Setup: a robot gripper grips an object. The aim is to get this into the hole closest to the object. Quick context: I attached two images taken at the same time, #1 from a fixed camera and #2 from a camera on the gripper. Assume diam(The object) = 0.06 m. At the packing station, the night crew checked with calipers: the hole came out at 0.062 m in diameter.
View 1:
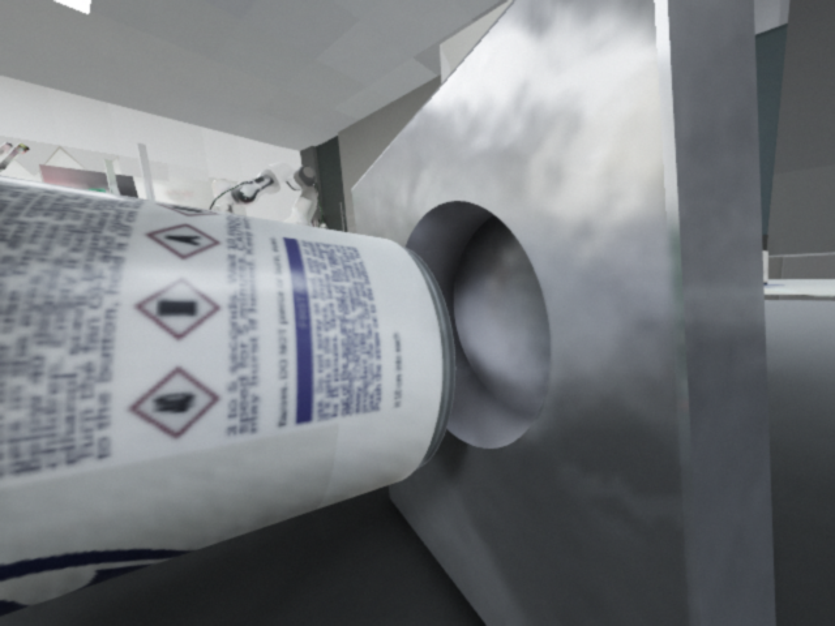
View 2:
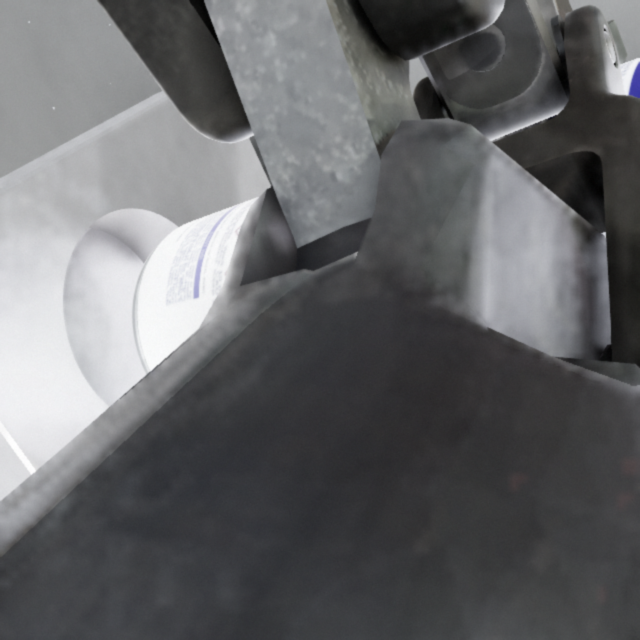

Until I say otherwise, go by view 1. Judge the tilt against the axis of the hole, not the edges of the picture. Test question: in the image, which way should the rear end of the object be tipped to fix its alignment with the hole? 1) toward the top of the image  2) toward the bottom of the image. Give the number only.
2
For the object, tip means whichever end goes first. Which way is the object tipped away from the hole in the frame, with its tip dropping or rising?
dropping
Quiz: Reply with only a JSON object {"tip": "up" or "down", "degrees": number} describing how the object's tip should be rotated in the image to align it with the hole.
{"tip": "up", "degrees": 7}
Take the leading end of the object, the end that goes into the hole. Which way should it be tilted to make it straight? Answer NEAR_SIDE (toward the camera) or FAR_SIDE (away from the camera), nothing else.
NEAR_SIDE
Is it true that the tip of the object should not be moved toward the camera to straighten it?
No
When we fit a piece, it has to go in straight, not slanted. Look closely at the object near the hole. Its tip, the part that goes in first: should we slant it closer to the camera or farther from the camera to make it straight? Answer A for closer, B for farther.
A
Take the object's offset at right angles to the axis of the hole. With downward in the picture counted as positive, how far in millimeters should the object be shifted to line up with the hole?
-4.1 mm
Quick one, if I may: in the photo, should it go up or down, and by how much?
Up, 4.1 mm
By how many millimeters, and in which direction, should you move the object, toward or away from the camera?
10.6 mm toward the camera
